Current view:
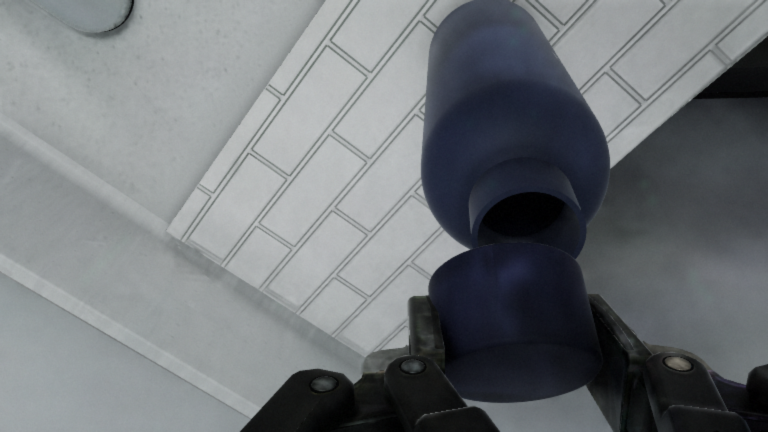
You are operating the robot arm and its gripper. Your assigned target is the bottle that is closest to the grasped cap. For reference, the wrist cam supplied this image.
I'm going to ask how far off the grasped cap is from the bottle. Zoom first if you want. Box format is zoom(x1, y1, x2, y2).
zoom(310, 92, 650, 432)
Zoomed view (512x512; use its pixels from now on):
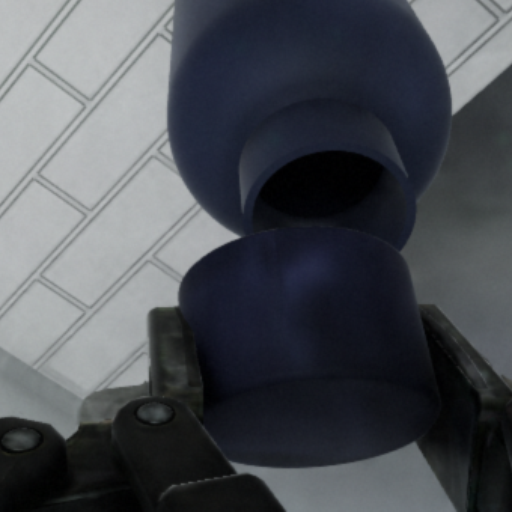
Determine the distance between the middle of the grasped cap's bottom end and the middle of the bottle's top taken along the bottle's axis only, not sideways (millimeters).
28.3
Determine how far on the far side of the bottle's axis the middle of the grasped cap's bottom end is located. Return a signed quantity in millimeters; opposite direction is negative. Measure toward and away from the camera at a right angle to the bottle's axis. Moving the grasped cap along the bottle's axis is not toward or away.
-4.9
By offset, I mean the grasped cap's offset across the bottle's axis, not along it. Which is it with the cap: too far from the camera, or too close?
Too close to the camera, 4.9 mm.
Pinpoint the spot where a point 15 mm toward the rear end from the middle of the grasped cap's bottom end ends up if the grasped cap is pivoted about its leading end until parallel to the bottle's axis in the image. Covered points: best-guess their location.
(299, 338)
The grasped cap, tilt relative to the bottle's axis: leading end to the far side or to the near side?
Near side
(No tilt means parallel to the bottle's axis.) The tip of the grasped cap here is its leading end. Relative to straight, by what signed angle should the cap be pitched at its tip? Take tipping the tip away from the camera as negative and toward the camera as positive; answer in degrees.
-24°
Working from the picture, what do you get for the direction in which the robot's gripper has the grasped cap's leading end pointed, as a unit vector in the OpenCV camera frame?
[-0.01, -0.80, 0.59]
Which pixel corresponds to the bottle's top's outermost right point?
(417, 201)
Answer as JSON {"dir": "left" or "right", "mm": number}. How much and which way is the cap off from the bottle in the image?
{"dir": "left", "mm": 9.7}
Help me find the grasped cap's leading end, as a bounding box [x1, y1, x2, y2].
[178, 222, 408, 338]
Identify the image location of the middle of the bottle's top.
(328, 217)
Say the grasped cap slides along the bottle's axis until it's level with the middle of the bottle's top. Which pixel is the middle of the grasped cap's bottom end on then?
(279, 206)
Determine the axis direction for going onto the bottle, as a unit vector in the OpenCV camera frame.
[0.08, -0.51, 0.86]
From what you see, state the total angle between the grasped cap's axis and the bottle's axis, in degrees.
24
